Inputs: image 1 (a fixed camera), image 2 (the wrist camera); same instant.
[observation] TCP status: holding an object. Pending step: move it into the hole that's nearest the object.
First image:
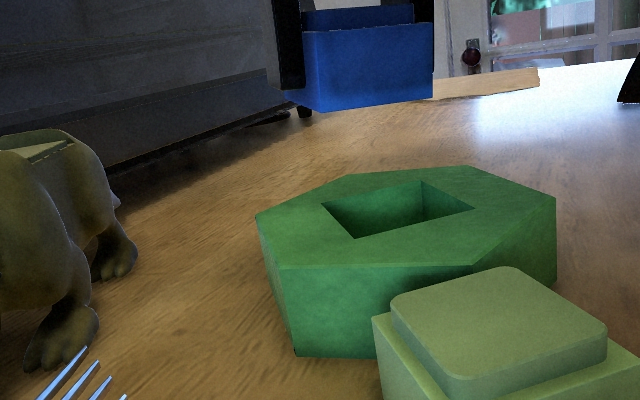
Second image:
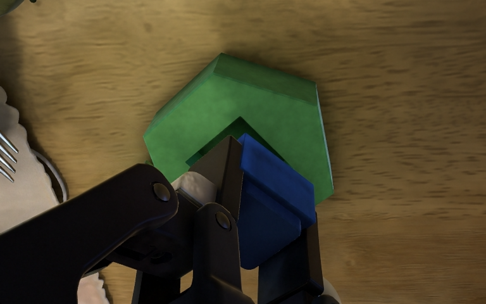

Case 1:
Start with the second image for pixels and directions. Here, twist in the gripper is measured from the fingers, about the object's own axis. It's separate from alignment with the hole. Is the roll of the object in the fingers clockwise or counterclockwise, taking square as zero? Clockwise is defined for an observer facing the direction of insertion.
counterclockwise
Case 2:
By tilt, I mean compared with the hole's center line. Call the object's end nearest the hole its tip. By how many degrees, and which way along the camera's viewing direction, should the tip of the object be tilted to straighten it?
5° away from the camera
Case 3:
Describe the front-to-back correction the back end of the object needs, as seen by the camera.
Leaning toward the camera
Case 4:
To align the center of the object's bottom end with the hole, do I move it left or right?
left
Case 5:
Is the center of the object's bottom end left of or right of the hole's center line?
right
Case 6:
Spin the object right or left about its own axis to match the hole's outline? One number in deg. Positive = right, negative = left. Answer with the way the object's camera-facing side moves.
5
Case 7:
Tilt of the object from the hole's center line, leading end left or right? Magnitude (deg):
1 degree left
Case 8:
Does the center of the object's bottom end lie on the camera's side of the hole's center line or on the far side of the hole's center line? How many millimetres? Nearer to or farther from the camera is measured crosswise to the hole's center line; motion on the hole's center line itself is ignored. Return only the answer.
11.4 mm to the camera's side
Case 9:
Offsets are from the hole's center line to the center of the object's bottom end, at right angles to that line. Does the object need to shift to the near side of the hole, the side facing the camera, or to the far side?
far
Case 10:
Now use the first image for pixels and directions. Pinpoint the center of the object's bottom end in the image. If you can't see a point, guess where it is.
(354, 98)
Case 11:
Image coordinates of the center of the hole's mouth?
(391, 205)
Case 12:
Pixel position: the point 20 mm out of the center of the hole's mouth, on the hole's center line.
(383, 136)
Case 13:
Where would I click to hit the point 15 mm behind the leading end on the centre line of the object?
(351, 43)
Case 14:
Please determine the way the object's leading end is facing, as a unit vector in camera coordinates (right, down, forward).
[0.07, 0.94, 0.34]
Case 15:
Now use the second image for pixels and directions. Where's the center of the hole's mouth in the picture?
(239, 165)
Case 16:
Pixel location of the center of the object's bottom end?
(250, 185)
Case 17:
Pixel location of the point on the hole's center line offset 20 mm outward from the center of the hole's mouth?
(234, 193)
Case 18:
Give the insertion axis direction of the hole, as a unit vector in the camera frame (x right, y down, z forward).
[0.09, -0.50, 0.86]
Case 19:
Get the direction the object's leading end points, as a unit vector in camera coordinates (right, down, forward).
[0.08, -0.57, 0.82]
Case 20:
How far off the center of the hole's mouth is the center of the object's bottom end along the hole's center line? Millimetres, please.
29.8 mm
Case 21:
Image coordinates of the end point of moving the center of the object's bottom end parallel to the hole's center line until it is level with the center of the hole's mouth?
(256, 144)
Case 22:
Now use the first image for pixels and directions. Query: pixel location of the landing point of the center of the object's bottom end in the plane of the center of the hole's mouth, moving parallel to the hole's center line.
(367, 196)
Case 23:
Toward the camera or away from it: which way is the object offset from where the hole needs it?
Away
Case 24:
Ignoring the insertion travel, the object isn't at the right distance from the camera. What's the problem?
It's too far from the camera.
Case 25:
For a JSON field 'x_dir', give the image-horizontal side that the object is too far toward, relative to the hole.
left
